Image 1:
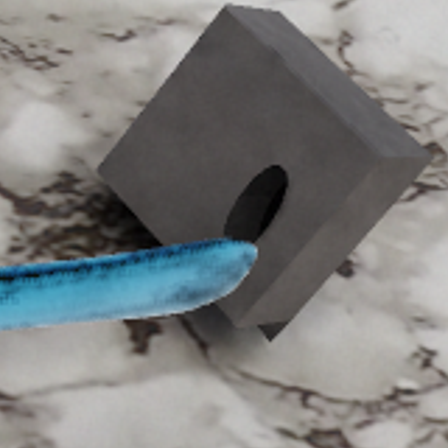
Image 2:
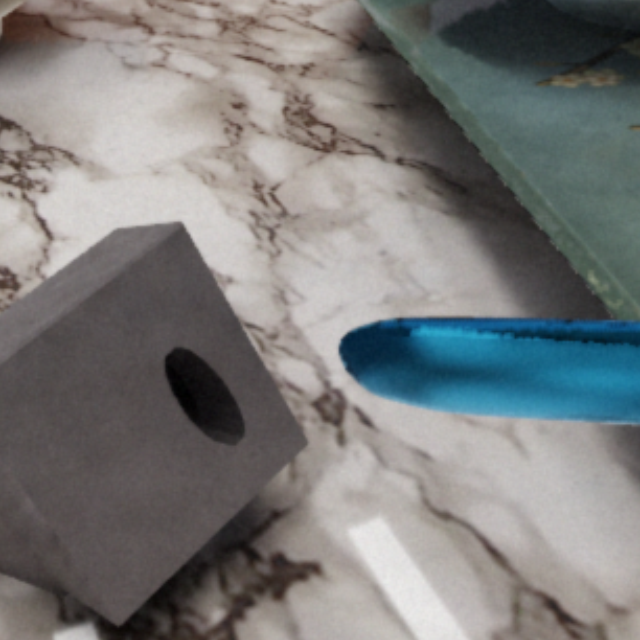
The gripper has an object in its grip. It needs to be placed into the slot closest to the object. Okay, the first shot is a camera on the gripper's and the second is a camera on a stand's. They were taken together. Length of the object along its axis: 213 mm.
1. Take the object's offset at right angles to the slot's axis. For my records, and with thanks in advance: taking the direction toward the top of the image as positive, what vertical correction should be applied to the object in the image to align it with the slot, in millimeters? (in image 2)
-6.3 mm
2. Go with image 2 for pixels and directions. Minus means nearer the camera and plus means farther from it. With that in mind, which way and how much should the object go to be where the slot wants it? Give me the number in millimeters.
-7.7 mm
